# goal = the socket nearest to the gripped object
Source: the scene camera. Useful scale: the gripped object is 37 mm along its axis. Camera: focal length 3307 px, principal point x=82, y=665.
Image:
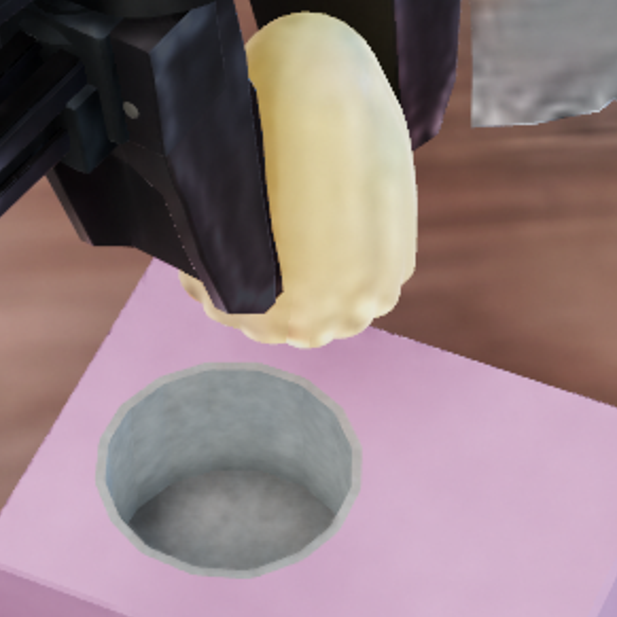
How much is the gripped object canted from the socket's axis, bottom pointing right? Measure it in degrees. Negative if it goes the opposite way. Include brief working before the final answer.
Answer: Bottom at x=291, y=248
30 mm back along its center line: x=308, y=90
If it were straight, that would be at x=288, y=80
The difference has a component of 19.3 px right
At about 8.6 px/mm, that's 19.3 / 8.6 = 2.2 mm
Its top leans asin(2.2 / 30) = 4° that way, so its bottom points left
Answer: -4

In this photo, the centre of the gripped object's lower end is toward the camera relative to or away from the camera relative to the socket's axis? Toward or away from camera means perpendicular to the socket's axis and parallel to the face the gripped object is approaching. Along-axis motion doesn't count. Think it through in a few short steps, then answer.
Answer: Bottom at x=291, y=248, socket at x=228, y=467
Gap along the axis ≈ 28.5 mm
Pushed straight in, it lands at x=293, y=390
Its miss has a component of 75.2 px away from the camera
Scale that way ≈ 6.11 px/mm
Offset = 75.2 / 6.11 = 12.3 mm
Answer: Away

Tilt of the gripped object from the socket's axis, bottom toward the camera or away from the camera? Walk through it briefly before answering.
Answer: Bottom at x=291, y=248
30 mm back along its center line: x=308, y=90
If it were straight, that would be at x=288, y=80
The difference has a component of 10.0 px toward the camera
At about 6.35 px/mm, that's 10.0 / 6.35 = 1.6 mm
Its top leans asin(1.6 / 30) = 3° that way, so its bottom points away from the camera
Answer: Away

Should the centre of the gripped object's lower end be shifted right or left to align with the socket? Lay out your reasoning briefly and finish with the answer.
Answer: Bottom at x=291, y=248, socket at x=228, y=467
Gap along the axis ≈ 28.5 mm
Pushed straight in, it lands at x=293, y=390
Its miss has a component of 67.2 px right
Scale that way ≈ 7.68 px/mm
Offset = 67.2 / 7.68 = 8.8 mm
Answer: Left
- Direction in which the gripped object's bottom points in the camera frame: [-0.01, 0.50, 0.86]
